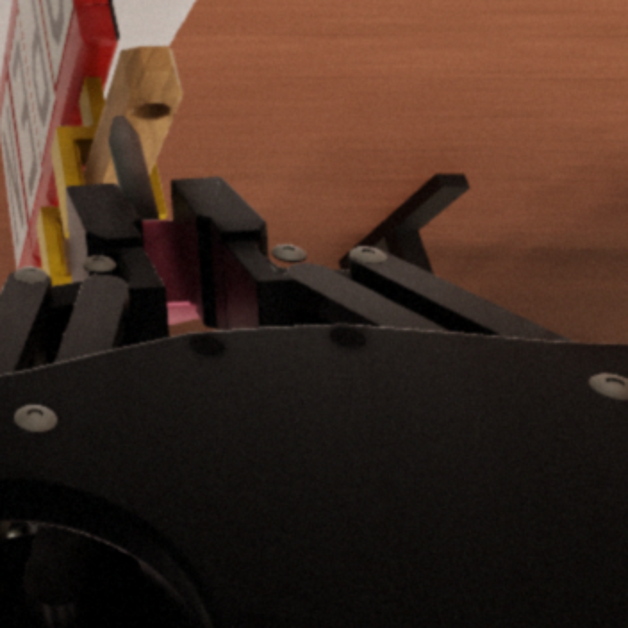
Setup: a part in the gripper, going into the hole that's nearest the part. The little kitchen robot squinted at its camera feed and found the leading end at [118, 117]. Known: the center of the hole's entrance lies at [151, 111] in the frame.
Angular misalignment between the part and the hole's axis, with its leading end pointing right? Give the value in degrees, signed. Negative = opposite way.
-1.7

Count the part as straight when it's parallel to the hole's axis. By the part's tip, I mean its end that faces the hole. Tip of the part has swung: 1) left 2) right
1

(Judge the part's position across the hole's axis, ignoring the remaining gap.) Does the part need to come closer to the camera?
No.

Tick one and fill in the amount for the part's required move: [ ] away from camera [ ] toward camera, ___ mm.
Away from camera, 5 mm
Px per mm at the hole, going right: 5.9
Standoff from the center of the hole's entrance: 2 mm
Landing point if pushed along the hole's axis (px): [116, 104]
